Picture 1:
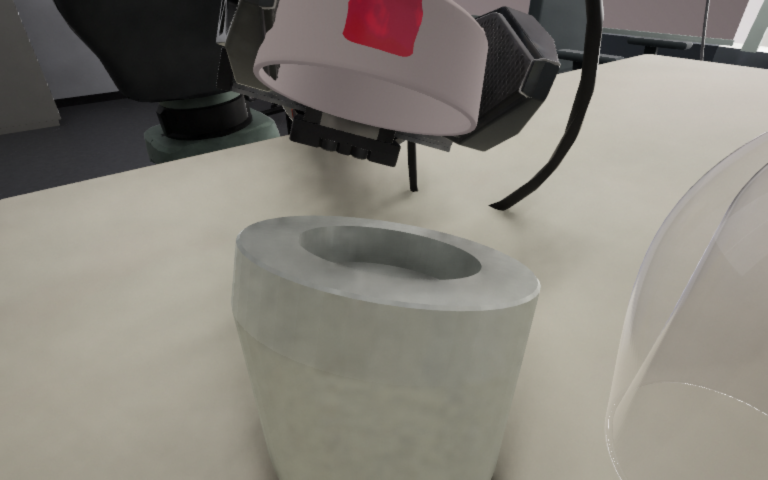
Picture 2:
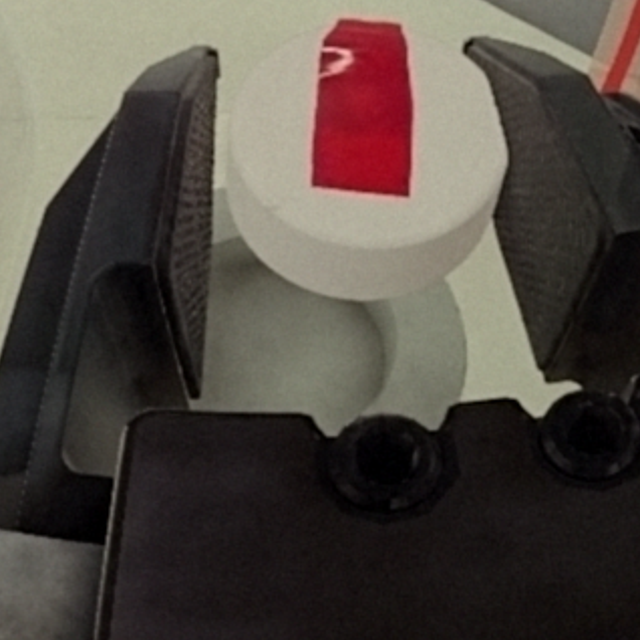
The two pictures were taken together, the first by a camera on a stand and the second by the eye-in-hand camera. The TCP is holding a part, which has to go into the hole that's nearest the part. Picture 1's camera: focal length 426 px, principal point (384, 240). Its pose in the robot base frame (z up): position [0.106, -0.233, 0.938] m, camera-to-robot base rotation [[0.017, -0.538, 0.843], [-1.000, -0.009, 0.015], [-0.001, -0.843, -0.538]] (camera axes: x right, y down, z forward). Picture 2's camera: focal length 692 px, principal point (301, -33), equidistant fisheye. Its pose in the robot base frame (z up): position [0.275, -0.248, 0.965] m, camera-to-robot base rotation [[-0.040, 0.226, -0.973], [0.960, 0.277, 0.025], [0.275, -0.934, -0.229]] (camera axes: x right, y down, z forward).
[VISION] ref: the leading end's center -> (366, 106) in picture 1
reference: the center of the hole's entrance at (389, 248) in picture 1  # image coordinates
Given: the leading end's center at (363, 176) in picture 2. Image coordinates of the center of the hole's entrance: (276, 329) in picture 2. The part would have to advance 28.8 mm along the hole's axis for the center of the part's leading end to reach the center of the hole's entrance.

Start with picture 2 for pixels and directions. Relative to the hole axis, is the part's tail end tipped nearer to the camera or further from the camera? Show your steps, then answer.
Leading end at (363, 176)
10 mm back along its center line: (368, 137)
If it were straight, that would be at (374, 130)
The difference has a component of 7.3 px nearer to the camera
At about 5.12 px/mm, that's 7.3 / 5.12 = 1.4 mm
Its tail end leans asin(1.4 / 10) = 8° that way, so its leading end points further from the camera
So: Nearer

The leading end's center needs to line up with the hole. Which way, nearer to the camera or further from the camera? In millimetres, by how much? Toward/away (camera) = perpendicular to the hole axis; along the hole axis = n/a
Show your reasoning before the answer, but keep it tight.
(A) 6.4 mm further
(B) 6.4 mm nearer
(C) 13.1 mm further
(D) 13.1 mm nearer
Picture 2: leading end at (363, 176), hole at (276, 329)
Picture 1: leading end at (366, 106), hole at (389, 248)
Let g be the gap along the axis, d the offset away from picture 2's camera, and s the offset to the right in picture 2
s ≈ 8.1 mm
In picture 2 it looks 24.3 mm out along the axis: 0.46 g + 0.88 d - 0.06 s = 24.3
In picture 1 it looks 24.8 mm out along the axis: 0.97 g - 0.24 d + 0.01 s = 24.8
Solving: g = 28.7 mm, d = 13.1 mm
So: D

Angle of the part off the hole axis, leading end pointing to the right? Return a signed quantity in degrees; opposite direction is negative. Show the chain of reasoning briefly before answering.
Leading end at (363, 176)
10 mm back along its center line: (368, 137)
If it were straight, that would be at (374, 130)
The difference has a component of 4.6 px to the left
At about 7.23 px/mm, that's 4.6 / 7.23 = 0.6 mm
Its tail end leans asin(0.6 / 10) = 3° that way, so its leading end points to the right
So: 3

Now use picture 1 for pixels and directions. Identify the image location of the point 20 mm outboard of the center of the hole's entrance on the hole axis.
(404, 159)

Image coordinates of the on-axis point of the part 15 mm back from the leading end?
(384, 22)

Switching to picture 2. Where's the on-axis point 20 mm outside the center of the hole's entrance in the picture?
(286, 268)

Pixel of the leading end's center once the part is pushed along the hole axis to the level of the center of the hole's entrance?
(336, 277)

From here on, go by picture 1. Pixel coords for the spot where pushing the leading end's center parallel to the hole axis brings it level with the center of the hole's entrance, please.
(345, 256)
